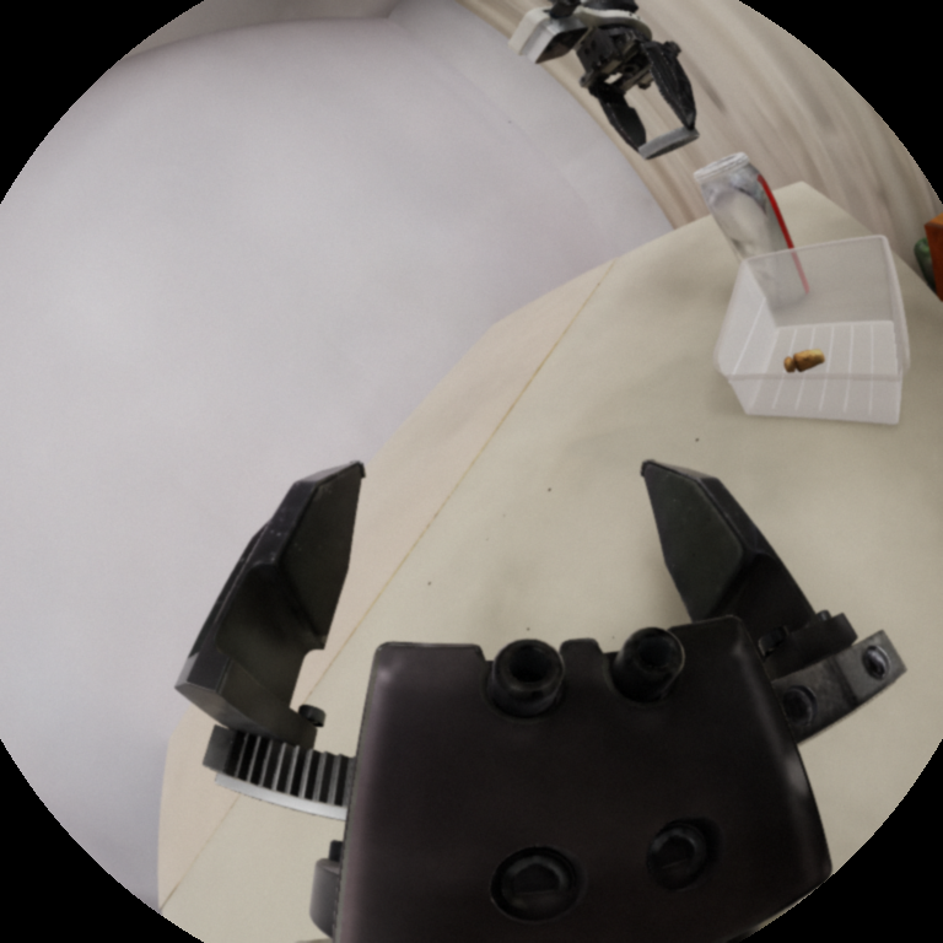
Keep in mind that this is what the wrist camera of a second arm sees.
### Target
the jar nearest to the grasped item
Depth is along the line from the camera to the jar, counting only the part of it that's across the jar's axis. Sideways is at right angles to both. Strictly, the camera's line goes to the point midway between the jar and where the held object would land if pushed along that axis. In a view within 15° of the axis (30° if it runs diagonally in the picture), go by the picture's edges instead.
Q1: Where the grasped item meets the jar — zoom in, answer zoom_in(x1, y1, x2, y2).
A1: zoom_in(600, 50, 790, 240)
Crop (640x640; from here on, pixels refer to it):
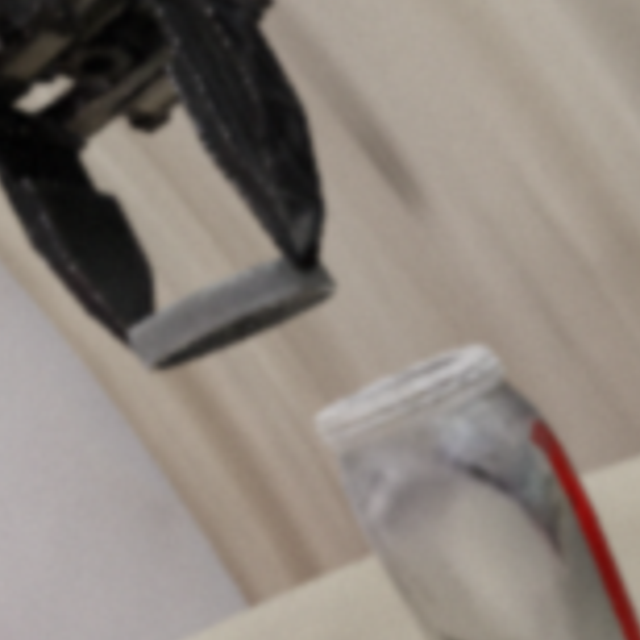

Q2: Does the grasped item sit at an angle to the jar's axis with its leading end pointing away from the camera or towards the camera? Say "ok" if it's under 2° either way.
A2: Towards

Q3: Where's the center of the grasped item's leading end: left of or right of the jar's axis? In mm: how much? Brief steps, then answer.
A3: Leading end at [243, 329], jar at [398, 379]
Gap along the axis ≈ 23.5 mm
Pushed straight on, it lands at [302, 417]
Its miss has a component of 101.9 px left
Scale that way ≈ 4.16 px/mm
Offset = 101.9 / 4.16 = 24.5 mm
Final answer: Left, 24.5 mm

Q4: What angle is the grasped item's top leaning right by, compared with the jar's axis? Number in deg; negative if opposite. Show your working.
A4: Leading end at [243, 329]
10 mm back along its center line: [218, 292]
If it were straight, that would be at [216, 293]
The difference has a component of 2.3 px right
At about 4.09 px/mm, that's 2.3 / 4.09 = 0.6 mm
Its top leans asin(0.6 / 10) = 3° that way, so its leading end points left
Final answer: 3

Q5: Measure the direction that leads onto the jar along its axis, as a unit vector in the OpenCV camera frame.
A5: [0.63, 0.67, 0.38]

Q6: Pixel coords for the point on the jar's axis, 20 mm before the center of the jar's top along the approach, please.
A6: [344, 297]

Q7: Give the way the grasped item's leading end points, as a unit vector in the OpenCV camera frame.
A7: [0.55, 0.75, 0.38]

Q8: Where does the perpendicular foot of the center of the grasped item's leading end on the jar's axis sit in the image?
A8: [335, 283]
